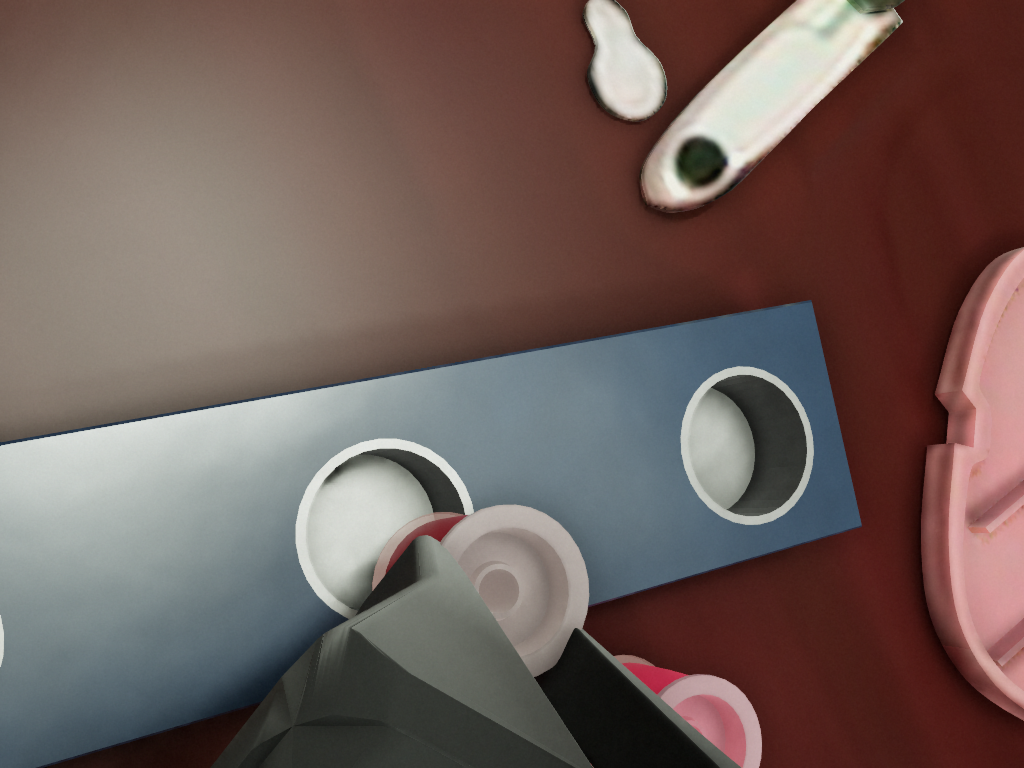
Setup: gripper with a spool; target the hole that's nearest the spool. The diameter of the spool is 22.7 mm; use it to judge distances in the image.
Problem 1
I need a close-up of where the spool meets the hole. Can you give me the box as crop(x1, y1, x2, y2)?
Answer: crop(190, 260, 650, 720)
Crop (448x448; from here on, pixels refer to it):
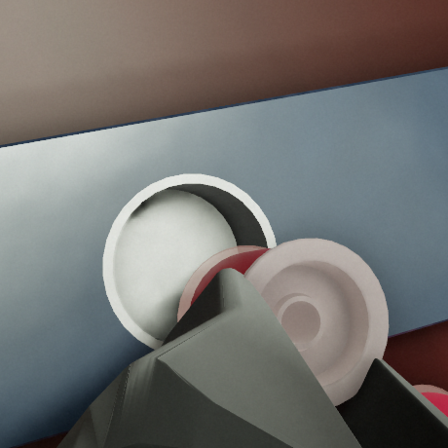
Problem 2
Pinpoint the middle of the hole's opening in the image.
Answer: [193, 264]
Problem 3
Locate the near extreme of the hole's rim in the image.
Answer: [113, 254]
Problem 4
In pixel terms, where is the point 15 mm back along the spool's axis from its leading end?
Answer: [279, 320]
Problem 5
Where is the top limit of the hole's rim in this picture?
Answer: [204, 183]
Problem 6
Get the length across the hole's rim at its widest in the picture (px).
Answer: 164 px
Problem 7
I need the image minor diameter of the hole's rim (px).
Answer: 155 px
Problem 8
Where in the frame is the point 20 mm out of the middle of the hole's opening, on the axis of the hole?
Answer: [232, 265]
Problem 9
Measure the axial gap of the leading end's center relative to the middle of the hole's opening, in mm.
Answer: 1.4 mm
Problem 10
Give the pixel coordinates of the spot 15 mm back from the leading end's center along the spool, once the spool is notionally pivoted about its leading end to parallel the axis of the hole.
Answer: [279, 324]
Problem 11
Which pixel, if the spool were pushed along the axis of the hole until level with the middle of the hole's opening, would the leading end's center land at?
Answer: [243, 317]
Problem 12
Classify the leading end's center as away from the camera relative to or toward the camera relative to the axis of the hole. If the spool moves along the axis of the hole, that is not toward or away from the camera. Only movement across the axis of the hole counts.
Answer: Away
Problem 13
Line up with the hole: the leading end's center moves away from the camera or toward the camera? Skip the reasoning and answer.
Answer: Toward
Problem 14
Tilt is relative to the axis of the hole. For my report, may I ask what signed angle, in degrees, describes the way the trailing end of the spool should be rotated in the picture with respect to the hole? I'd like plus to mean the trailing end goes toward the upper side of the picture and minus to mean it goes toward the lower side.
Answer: -2°
